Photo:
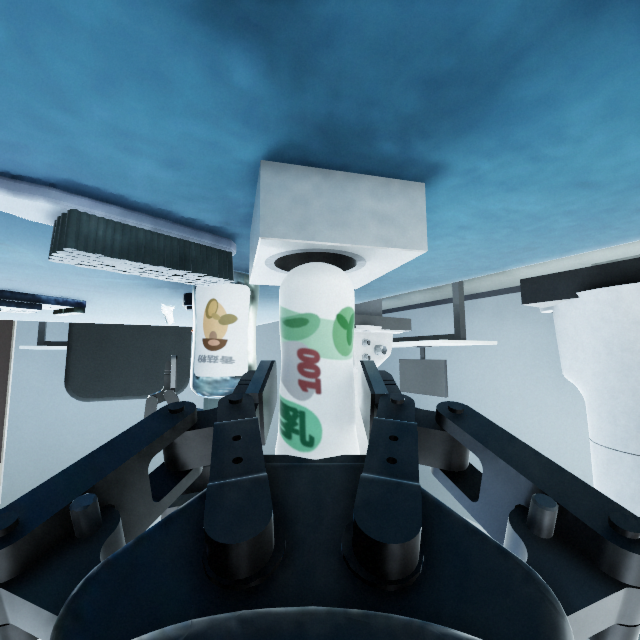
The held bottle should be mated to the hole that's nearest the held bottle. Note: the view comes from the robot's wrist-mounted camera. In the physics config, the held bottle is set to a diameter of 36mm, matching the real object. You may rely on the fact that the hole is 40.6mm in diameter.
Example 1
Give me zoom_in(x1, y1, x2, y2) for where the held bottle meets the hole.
zoom_in(140, 110, 480, 450)
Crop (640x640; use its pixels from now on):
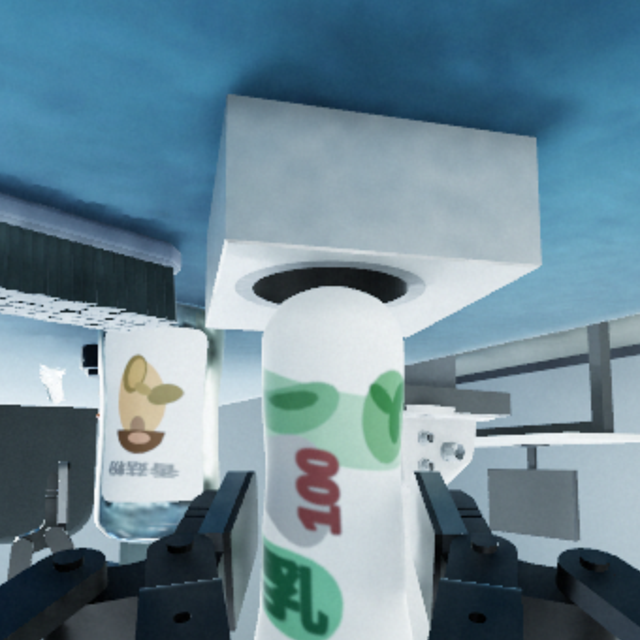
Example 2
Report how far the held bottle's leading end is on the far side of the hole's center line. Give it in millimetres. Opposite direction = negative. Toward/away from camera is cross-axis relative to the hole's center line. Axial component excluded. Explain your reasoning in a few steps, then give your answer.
Leading end at (332,300), hole at (330,290)
Gap along the axis ≈ 2.4 mm
Pushed straight in, it lands at (332,291)
Its miss has a component of 0.3 px away from the camera
Scale that way ≈ 1.03 px/mm
Offset = 0.3 / 1.03 = 0.3 mm
Answer: 0.3
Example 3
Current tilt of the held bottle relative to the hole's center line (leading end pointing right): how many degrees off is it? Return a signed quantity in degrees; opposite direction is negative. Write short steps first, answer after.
Leading end at (332,300)
50 mm back along its center line: (333,492)
If it were straight, that would be at (333,493)
The difference has a component of 0.3 px left
At about 4.03 px/mm, that's 0.3 / 4.03 = 0.1 mm
Its tail end leans asin(0.1 / 50) = 0° that way
Answer: 0
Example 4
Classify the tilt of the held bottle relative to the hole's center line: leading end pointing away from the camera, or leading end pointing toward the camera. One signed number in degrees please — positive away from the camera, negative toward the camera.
8
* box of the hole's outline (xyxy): [252, 266, 408, 309]
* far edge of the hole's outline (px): (330,309)
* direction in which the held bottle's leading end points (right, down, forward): [-0.01, -0.97, 0.25]
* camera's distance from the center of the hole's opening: 16.5 cm
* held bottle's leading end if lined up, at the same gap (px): (330,300)
